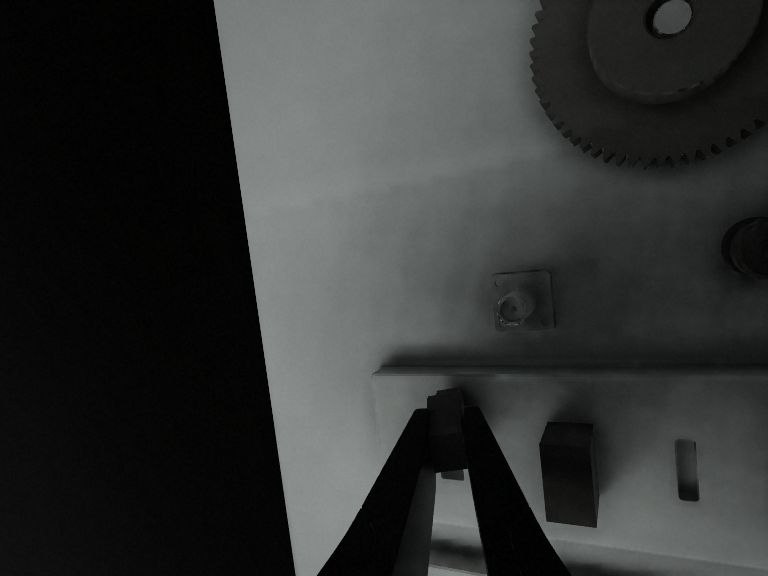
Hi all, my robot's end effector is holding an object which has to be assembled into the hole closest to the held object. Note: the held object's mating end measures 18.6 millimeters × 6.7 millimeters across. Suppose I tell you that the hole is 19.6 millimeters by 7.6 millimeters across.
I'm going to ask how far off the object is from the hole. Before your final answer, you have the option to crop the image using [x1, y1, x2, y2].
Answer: [300, 330, 510, 540]
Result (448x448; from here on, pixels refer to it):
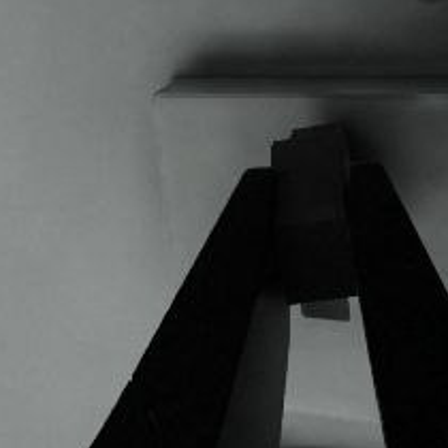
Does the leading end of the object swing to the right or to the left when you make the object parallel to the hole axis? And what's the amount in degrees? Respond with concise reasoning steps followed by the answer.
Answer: Leading end at (328, 188)
20 mm back along its center line: (319, 243)
If it were straight, that would be at (280, 245)
The difference has a component of 37.8 px to the right
At about 7.73 px/mm, that's 37.8 / 7.73 = 4.9 mm
Its rear end leans asin(4.9 / 20) = 14° that way, so its leading end points to the left
Answer: Right, 14°
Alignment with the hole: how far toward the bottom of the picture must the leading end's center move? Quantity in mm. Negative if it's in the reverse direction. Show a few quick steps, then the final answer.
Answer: Leading end at (328, 188), hole at (319, 256)
Gap along the axis ≈ 3.0 mm
Pushed straight in, it lands at (334, 181)
Its miss has a component of 77.7 px toward the top of the picture
Scale that way ≈ 6.47 px/mm
Offset = 77.7 / 6.47 = 12.0 mm
Answer: 12.0
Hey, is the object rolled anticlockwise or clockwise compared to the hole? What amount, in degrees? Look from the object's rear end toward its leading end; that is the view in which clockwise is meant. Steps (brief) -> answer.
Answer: Across its leading end, its midline runs from (305, 192) to (352, 184)
Matched to the hole, that would run from (305, 189) to (352, 187)
So it's rolled about 6° anticlockwise
Answer: Anticlockwise, 6°
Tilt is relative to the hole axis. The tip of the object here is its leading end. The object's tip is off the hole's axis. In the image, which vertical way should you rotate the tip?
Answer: Up
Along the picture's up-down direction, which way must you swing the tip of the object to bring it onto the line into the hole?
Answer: Upward
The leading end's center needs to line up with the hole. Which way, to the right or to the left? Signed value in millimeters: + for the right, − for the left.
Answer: -2.2
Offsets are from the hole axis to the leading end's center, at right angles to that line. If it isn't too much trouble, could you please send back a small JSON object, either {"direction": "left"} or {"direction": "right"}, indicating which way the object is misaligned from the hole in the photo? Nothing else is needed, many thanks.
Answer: {"direction": "right"}
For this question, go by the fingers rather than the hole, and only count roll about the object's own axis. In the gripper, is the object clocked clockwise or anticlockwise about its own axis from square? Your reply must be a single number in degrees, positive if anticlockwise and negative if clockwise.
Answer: 6
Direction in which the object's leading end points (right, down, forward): [0.19, -0.09, 0.98]
